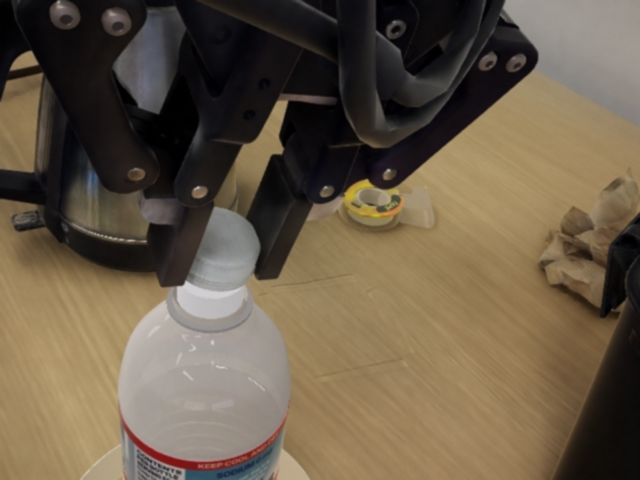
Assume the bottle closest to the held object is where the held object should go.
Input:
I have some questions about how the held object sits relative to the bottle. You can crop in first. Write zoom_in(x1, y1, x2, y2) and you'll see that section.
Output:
zoom_in(140, 200, 260, 320)
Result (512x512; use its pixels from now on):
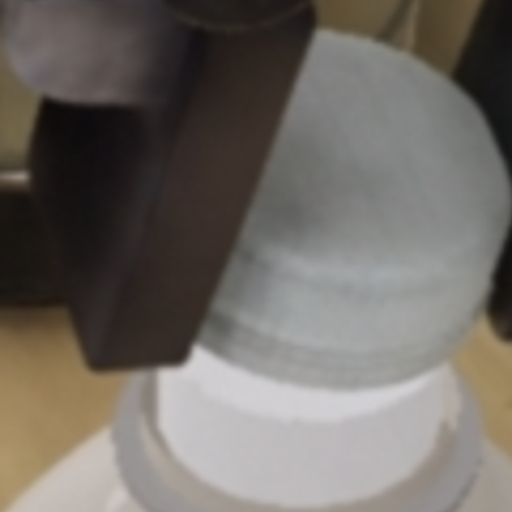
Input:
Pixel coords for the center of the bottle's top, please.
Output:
[305, 323]
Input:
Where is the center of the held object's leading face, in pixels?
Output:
[307, 253]
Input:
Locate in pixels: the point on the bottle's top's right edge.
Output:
[450, 329]
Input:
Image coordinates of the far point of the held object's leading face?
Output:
[316, 128]
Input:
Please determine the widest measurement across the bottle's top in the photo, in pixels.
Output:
289
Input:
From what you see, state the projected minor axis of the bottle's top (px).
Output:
187
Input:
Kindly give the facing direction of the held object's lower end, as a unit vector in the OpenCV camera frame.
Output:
[-0.33, 0.70, 0.63]
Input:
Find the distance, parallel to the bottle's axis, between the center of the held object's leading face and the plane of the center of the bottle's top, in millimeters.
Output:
7.0 mm
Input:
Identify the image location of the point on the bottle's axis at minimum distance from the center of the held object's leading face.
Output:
[308, 254]
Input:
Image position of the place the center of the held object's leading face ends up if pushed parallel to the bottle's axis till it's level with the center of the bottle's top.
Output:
[304, 322]
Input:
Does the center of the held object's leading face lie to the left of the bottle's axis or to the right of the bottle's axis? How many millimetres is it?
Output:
0.1 mm left
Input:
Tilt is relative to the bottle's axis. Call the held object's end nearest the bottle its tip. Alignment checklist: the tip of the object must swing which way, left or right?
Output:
right
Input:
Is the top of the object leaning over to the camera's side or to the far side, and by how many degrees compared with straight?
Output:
To the camera's side, 5 degrees.
